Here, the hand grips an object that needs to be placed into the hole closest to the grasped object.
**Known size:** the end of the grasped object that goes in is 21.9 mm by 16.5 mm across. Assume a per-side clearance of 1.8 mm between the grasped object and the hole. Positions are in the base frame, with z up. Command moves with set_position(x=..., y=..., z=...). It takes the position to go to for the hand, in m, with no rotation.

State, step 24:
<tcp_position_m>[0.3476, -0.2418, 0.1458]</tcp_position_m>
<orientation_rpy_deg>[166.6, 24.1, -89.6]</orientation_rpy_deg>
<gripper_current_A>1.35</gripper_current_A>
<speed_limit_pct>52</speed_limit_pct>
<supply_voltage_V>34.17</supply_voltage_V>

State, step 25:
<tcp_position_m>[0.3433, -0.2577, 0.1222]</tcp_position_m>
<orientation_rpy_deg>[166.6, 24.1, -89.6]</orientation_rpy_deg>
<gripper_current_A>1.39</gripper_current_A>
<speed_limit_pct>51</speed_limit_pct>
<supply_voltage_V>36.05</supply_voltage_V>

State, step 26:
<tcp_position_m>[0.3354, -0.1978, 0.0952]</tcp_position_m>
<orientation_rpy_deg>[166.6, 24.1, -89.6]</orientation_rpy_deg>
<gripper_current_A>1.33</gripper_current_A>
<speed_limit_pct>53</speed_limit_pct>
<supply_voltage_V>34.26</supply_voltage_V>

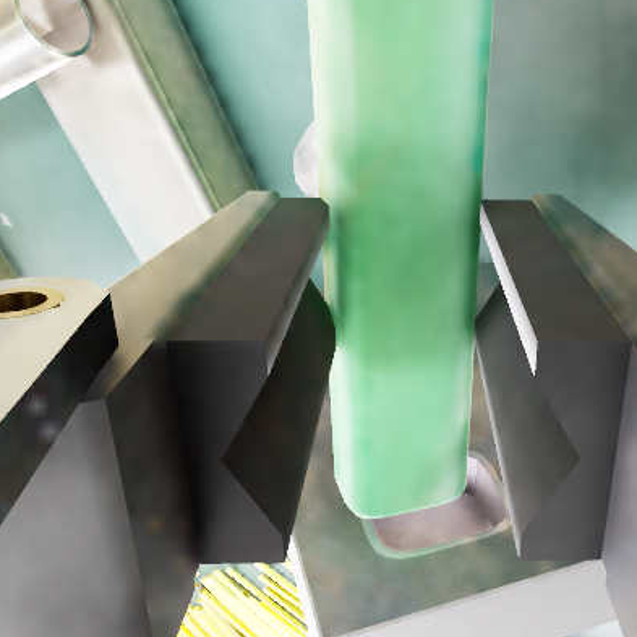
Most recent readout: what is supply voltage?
34.26 V

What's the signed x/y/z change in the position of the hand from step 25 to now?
[-0.0079, 0.0599, -0.0270]
